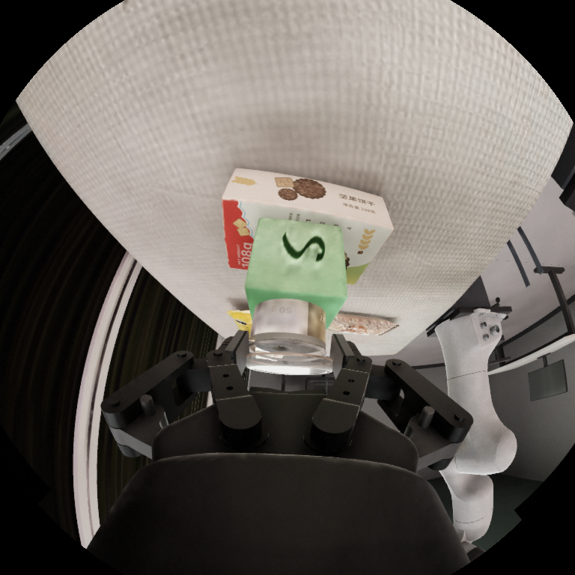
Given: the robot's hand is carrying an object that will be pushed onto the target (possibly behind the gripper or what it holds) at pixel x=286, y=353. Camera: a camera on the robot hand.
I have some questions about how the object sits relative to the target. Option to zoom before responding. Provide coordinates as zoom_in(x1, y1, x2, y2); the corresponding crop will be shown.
zoom_in(200, 290, 390, 480)
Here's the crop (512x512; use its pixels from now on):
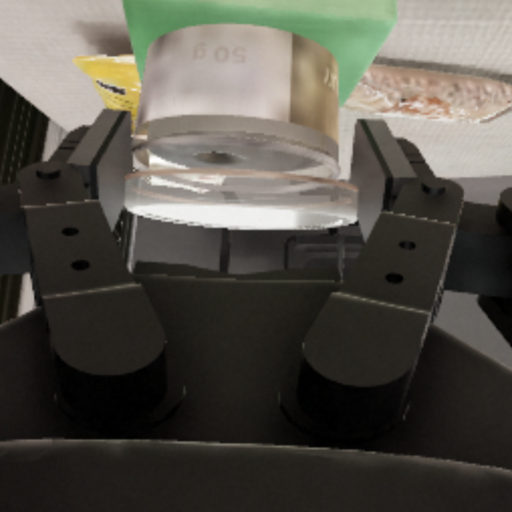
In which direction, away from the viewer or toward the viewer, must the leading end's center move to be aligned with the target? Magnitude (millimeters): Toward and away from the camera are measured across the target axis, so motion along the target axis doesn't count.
Hard to tell from this view: probably between 3 mm away and 14 mm away. A closer look or another angle would help.
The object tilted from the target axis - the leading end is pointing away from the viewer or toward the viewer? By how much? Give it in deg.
Toward, 3°
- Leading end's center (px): (242, 190)
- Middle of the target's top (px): (233, 172)
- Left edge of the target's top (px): (127, 163)
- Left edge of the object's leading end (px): (124, 181)
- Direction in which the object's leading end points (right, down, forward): [0.06, -0.89, 0.45]
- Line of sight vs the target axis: 77°
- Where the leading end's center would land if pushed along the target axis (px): (244, 168)
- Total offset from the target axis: 6 mm
